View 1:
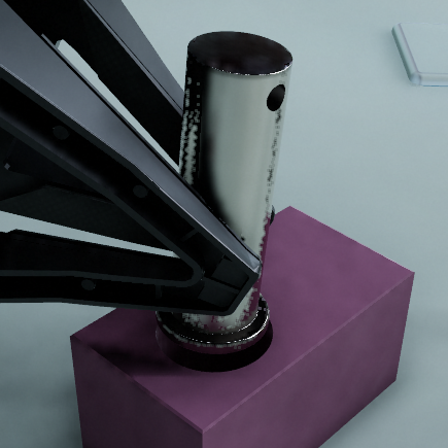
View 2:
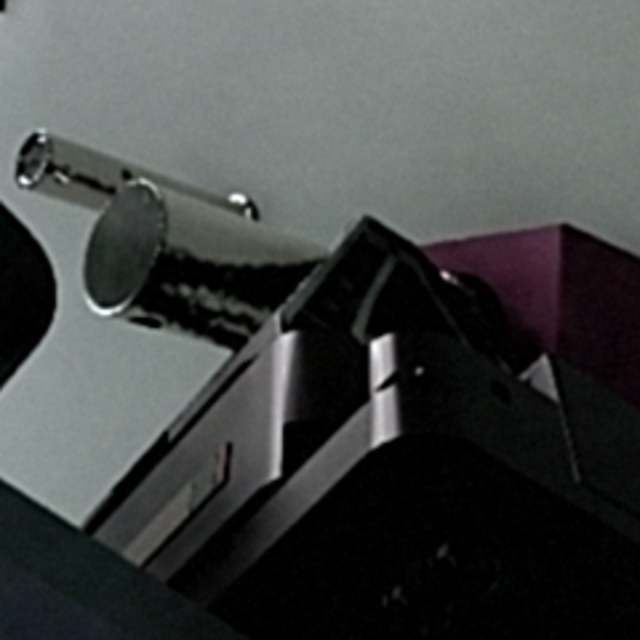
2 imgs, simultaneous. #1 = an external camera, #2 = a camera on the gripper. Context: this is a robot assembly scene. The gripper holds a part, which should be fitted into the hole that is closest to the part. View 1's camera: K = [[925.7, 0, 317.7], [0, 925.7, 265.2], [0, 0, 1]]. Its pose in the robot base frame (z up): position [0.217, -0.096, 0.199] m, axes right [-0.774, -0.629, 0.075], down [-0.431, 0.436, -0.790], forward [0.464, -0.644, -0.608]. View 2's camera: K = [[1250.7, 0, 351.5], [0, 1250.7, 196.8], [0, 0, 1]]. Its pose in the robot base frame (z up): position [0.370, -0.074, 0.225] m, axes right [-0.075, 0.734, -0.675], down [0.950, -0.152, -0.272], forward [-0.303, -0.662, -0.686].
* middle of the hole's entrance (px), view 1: [214, 331]
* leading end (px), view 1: [212, 318]
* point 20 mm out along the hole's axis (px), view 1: [215, 262]
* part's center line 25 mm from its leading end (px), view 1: [222, 226]
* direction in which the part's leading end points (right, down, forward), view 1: [-0.15, 0.80, 0.58]
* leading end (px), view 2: [433, 346]
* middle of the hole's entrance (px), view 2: [446, 346]
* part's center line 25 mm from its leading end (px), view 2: [327, 312]
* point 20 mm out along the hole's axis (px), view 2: [370, 323]
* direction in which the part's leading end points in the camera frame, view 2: [0.72, 0.29, 0.62]
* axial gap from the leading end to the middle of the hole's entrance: 3.7 mm
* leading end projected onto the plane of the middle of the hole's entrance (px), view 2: [446, 350]
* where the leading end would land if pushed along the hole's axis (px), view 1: [212, 330]

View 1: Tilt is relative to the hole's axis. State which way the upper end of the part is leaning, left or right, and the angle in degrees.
Right, 4 degrees

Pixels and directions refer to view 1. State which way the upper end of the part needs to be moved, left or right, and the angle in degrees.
Left, 4 degrees

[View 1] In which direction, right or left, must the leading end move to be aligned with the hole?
right

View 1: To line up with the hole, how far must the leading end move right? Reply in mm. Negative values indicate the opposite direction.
0.6

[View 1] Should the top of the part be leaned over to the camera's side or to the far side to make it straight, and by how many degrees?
To the camera's side, 2 degrees.

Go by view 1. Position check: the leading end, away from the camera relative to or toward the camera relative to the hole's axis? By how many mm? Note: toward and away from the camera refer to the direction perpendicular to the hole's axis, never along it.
0.4 mm away

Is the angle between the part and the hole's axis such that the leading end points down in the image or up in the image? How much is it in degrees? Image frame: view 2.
1° down
